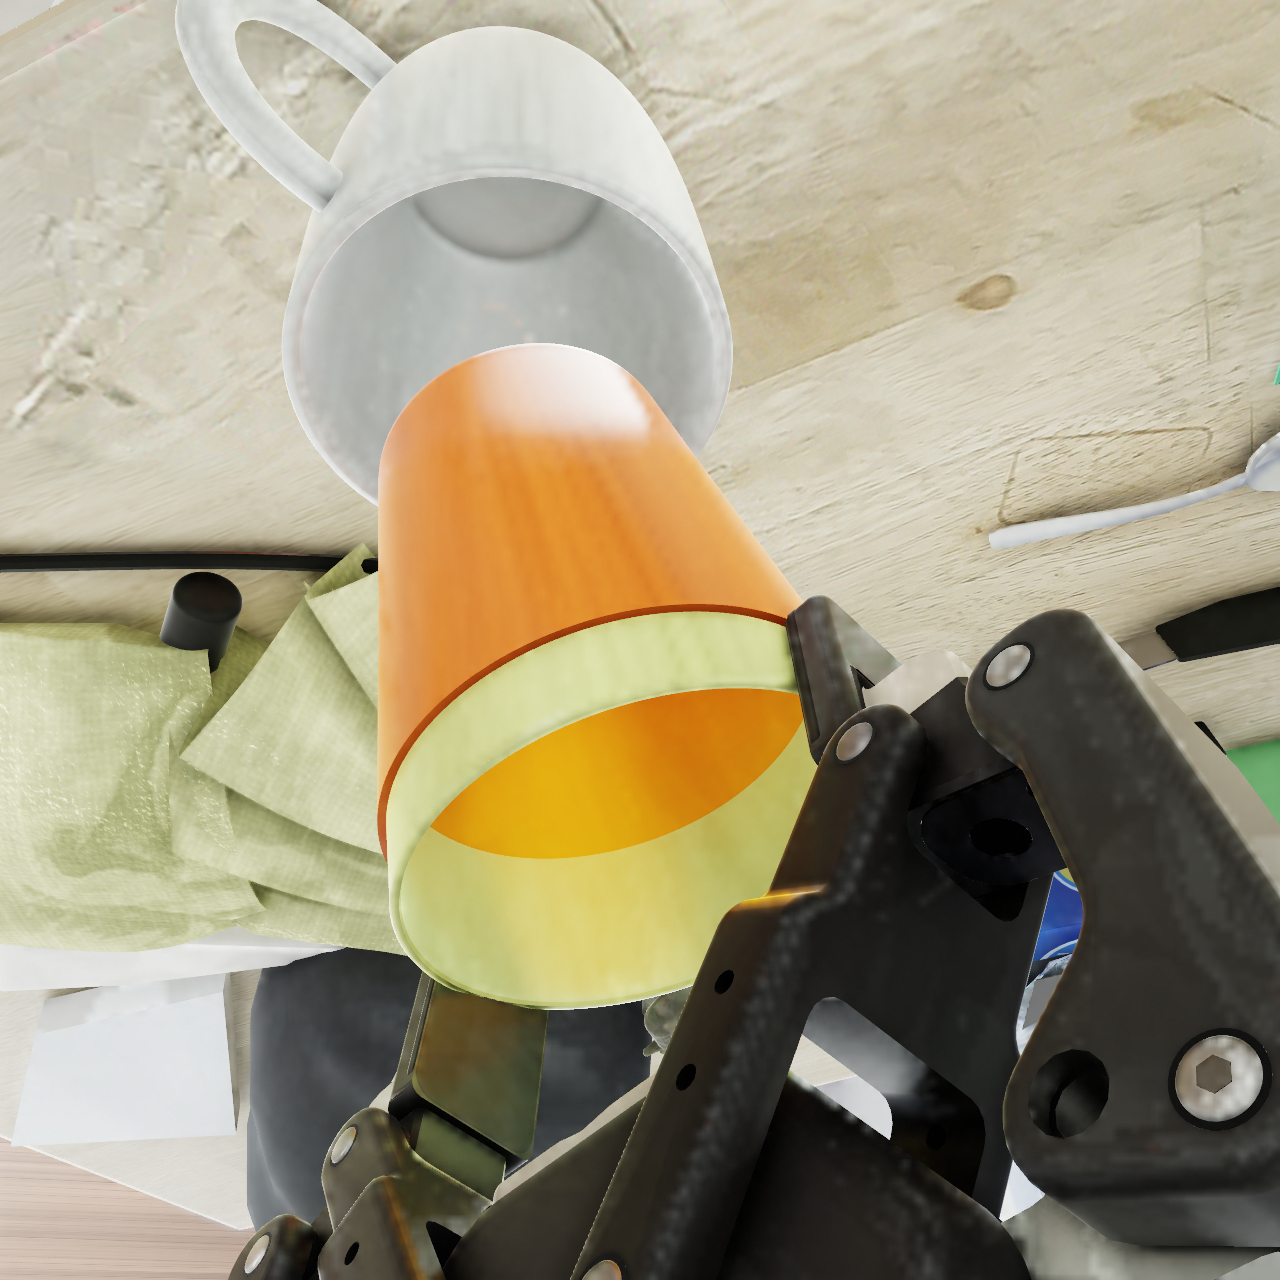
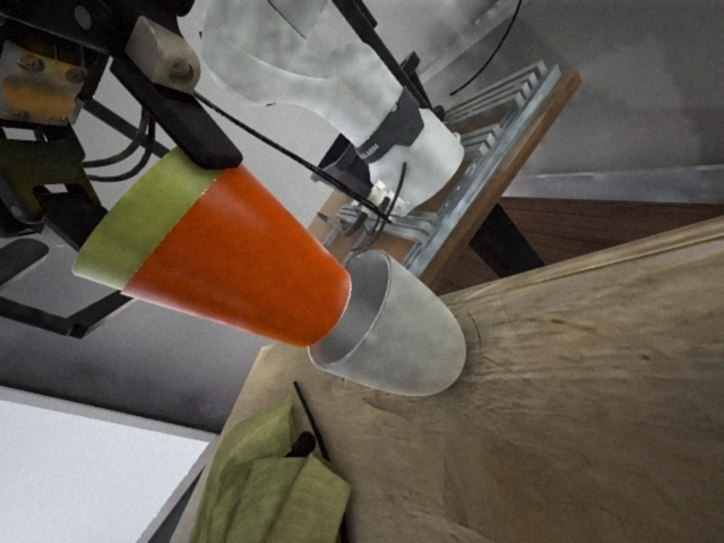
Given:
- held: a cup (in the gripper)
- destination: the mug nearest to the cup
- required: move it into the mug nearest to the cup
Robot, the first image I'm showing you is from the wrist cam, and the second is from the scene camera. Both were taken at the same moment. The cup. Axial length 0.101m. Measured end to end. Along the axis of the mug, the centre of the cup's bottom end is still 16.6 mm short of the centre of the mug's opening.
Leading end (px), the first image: (524, 468)
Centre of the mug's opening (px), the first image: (512, 380)
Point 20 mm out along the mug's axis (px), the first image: (514, 439)
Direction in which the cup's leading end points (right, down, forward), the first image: [-0.26, -0.68, 0.69]
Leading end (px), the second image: (319, 305)
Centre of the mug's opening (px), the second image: (344, 302)
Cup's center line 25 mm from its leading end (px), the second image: (290, 286)
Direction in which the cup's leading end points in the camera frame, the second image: [0.63, 0.54, 0.56]
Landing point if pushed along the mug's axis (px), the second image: (339, 315)
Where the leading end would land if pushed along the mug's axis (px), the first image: (522, 419)
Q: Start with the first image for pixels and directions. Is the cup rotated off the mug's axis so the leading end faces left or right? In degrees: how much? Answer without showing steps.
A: Left, 10°
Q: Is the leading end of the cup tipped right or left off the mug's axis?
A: Left
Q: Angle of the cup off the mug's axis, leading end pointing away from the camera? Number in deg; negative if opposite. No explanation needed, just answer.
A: 3
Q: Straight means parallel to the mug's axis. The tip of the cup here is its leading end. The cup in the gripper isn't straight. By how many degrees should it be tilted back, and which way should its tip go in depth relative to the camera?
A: 3°, tip toward the camera
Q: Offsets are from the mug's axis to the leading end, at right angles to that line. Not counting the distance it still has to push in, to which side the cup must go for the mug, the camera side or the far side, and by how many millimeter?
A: To the camera side, 10 mm.
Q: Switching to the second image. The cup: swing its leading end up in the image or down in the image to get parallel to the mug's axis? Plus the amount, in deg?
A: Up, 3°
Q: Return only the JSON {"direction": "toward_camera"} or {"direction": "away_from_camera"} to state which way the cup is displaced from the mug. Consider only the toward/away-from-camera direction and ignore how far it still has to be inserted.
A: {"direction": "toward_camera"}
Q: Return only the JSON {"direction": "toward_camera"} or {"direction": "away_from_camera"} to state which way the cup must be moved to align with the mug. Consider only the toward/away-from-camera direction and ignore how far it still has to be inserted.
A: {"direction": "away_from_camera"}
